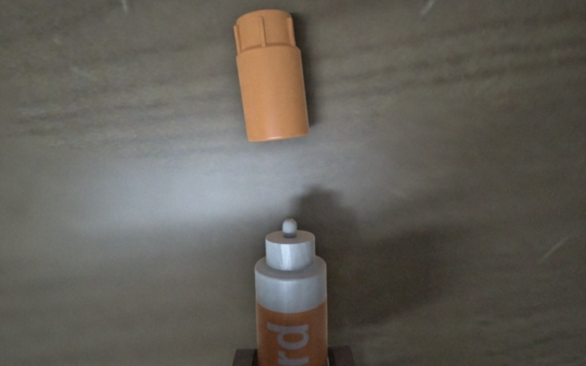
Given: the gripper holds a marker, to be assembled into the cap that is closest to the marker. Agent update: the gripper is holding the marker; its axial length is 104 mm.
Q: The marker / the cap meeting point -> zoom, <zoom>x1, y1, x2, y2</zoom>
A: <zoom>130, 6, 490, 366</zoom>
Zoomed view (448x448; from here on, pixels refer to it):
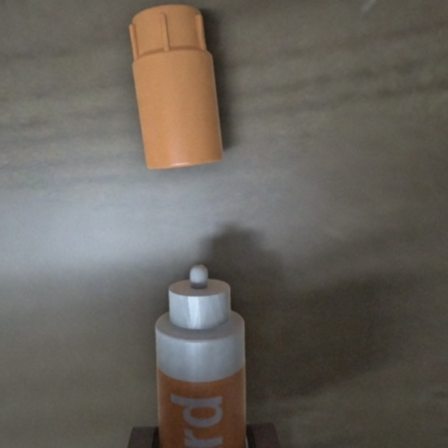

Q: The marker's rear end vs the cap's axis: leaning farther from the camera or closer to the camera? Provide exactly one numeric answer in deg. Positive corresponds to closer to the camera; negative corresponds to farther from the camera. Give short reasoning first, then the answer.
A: Leading end at (198, 264)
30 mm back along its center line: (202, 403)
If it were straight, that would be at (214, 389)
The difference has a component of 13.2 px closer to the camera
At about 3.33 px/mm, that's 13.2 / 3.33 = 4.0 mm
Its rear end leans asin(4.0 / 30) = 8° that way, so its leading end points farther from the camera
Answer: 8

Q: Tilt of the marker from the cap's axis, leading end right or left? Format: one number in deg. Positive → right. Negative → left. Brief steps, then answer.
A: Leading end at (198, 264)
30 mm back along its center line: (202, 403)
If it were straight, that would be at (214, 389)
The difference has a component of 13.7 px left
At about 4.58 px/mm, that's 13.7 / 4.58 = 3.0 mm
Its rear end leans asin(3.0 / 30) = 6° that way, so its leading end points right
Answer: 6
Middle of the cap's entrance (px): (185, 163)
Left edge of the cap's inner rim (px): (153, 167)
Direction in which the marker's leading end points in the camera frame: [-0.02, -0.99, -0.10]
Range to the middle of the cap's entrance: 7.5 cm

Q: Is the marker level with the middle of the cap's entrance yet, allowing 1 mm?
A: No
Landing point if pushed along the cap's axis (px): (186, 166)
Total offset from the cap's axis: 8.6 mm
